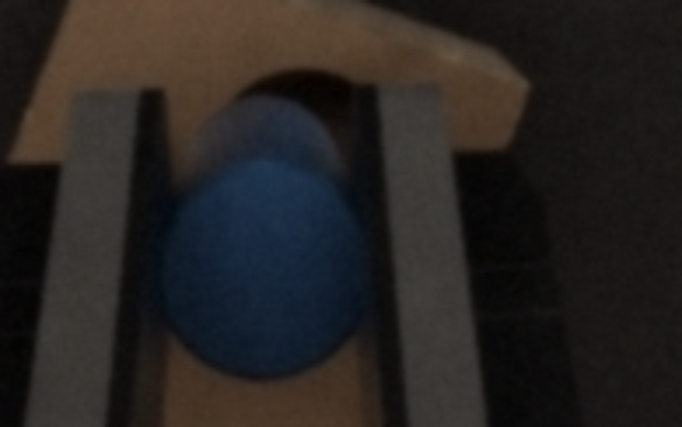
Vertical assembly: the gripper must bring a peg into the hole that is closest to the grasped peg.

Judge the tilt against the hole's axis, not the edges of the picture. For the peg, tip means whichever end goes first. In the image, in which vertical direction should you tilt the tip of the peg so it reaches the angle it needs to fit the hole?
Up
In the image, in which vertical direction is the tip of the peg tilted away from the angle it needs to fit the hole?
Down
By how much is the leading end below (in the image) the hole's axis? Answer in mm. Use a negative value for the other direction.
0.1
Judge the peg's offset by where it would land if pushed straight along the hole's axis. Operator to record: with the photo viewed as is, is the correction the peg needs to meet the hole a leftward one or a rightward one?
Rightward
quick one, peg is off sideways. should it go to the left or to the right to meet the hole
to the right
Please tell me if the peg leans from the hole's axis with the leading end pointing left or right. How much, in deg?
right, 0.5°
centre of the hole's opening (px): (301, 164)
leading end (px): (261, 173)
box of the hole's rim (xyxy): [204, 68, 397, 260]
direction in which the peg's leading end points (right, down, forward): [-0.12, 0.07, 0.99]
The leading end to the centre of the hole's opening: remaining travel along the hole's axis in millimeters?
Hard to tell when looking along the axis: roughly 0 to 13 mm. A look from the side would settle it.
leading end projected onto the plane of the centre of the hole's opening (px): (260, 167)
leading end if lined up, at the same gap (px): (302, 170)
